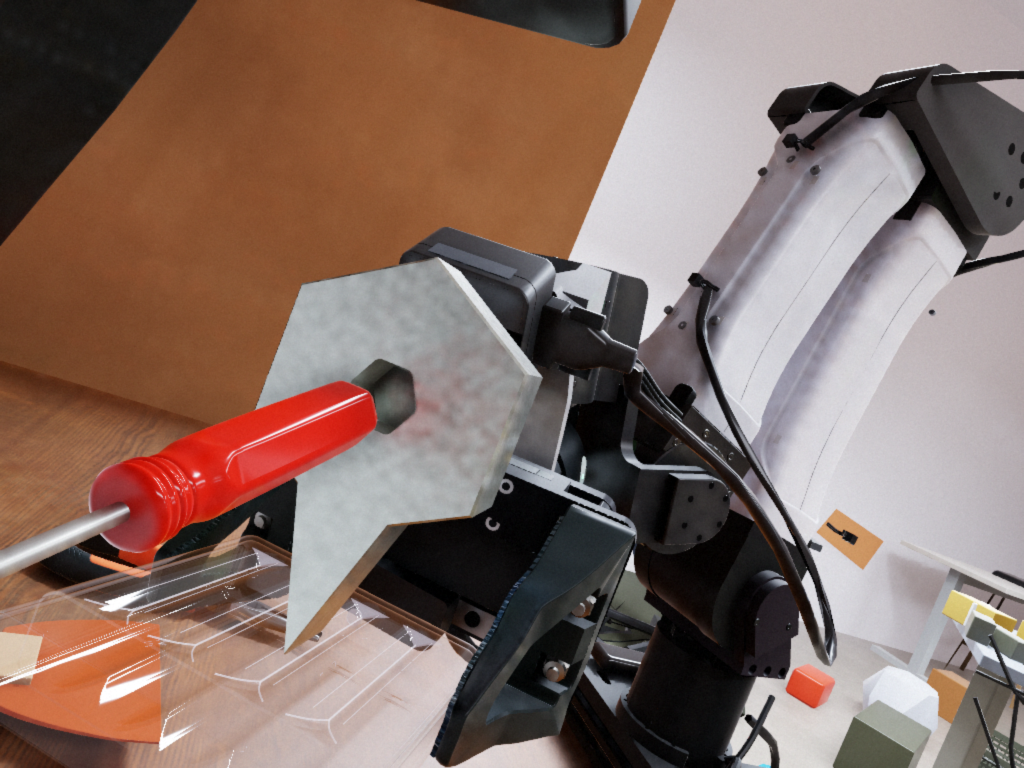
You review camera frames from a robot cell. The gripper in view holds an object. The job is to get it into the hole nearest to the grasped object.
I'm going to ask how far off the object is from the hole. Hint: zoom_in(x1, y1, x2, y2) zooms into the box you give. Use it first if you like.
zoom_in(210, 290, 470, 550)
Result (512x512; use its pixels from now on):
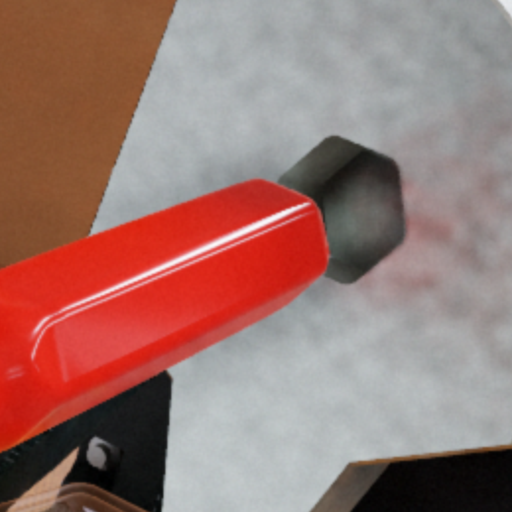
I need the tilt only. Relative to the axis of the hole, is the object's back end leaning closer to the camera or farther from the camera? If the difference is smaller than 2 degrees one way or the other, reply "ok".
Farther
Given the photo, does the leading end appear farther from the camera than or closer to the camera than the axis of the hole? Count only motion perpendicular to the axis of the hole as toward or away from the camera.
Farther
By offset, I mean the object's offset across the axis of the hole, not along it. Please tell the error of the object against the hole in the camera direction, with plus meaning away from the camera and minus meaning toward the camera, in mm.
+1.1 mm
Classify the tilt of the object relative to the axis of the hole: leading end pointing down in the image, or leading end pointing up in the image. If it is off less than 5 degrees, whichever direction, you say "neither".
Up
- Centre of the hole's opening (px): [340, 209]
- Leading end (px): [283, 236]
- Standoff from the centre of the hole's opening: 10.3 mm
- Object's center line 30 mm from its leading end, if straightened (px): [98, 237]
